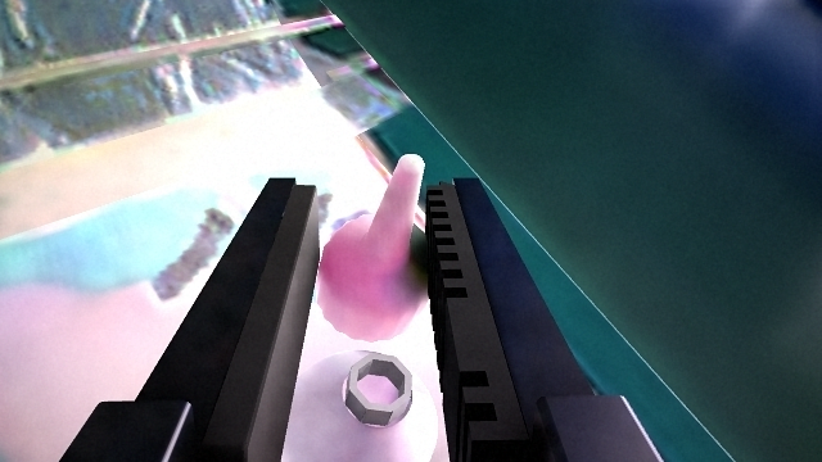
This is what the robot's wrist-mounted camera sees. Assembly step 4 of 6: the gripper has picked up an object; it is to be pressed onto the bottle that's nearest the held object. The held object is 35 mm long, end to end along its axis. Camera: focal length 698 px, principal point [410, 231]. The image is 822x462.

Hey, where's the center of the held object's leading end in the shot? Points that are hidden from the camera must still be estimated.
[370, 292]
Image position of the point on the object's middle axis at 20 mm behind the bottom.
[388, 228]
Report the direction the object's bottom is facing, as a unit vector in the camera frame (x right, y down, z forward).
[-0.16, 0.47, 0.87]
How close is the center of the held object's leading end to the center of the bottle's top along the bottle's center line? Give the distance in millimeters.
34.4 mm
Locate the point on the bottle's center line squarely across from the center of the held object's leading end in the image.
[420, 277]
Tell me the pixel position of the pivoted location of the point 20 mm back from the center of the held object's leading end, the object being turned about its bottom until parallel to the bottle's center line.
[396, 203]
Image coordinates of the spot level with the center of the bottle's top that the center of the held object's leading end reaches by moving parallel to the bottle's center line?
[339, 396]
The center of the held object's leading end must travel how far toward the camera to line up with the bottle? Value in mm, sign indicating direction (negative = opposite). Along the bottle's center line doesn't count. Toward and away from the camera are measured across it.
-5.8
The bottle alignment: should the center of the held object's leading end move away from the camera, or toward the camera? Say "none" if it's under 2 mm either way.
away
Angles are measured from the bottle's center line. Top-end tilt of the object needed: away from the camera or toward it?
The top end needs tilting 11.5° away from the camera.
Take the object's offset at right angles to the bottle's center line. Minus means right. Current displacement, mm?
6.4 mm
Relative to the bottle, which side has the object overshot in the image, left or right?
Left
